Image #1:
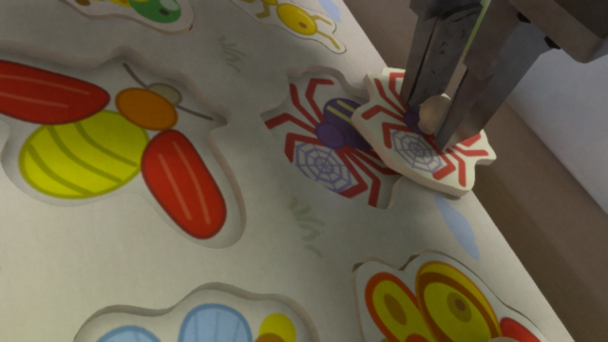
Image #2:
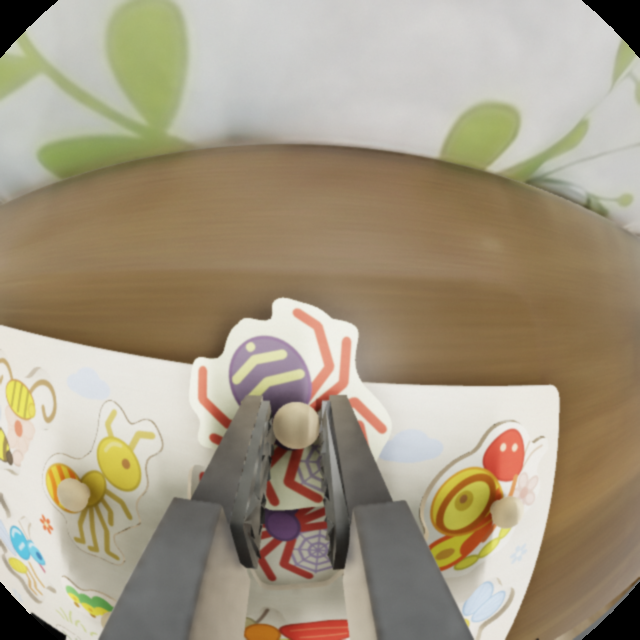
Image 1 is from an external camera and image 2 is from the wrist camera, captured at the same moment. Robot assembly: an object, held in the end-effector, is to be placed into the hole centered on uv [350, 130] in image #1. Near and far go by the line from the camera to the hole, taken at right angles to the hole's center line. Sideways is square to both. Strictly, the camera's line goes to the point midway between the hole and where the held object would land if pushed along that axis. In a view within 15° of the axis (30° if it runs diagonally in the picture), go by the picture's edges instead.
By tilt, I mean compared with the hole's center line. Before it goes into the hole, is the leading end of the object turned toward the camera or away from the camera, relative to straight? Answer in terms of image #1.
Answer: away
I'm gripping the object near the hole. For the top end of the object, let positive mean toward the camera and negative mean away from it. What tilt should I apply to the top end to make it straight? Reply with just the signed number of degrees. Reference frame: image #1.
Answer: -2
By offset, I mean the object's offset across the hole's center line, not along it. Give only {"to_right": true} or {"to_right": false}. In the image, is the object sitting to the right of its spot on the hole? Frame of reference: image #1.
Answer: {"to_right": true}
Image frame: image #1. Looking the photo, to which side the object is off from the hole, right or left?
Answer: Right
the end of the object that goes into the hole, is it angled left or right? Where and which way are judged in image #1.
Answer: right
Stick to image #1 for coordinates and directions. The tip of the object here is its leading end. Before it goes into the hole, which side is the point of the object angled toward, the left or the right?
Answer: It's angled toward the right.
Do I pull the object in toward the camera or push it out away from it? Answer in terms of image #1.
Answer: Pull it in toward the camera, 30 mm.
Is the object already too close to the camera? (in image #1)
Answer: No
